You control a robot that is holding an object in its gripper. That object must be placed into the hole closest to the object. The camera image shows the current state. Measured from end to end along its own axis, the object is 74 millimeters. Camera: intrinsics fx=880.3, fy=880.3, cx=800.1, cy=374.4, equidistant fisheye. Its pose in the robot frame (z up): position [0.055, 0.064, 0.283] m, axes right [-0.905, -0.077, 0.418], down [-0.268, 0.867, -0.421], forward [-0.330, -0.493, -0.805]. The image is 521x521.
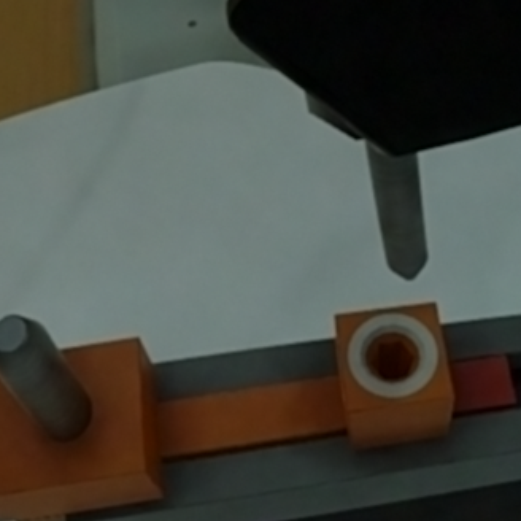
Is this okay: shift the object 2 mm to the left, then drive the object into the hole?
Not yet. Swing the object's top 7 degrees to the right, pivoting on its bottom. Then make that move, and push it straight in.
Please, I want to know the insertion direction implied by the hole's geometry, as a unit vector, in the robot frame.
[0.00, 0.00, -1.00]
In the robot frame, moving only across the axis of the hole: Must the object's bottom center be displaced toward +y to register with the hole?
yes
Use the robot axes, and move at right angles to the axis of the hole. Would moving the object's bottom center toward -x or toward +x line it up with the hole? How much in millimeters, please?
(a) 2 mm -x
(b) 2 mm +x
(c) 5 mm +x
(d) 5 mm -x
b
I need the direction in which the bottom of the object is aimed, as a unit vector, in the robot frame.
[-0.12, -0.06, -0.99]
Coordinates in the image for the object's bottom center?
(410, 275)
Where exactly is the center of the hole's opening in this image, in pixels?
(392, 354)
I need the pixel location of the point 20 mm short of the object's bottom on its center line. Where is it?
(397, 193)
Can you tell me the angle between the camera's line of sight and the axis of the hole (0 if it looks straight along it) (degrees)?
26 degrees
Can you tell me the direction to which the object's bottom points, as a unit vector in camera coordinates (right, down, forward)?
[-0.30, 0.40, 0.87]
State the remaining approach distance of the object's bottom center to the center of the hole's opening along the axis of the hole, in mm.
25 mm
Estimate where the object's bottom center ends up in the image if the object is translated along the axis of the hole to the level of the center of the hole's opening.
(404, 353)
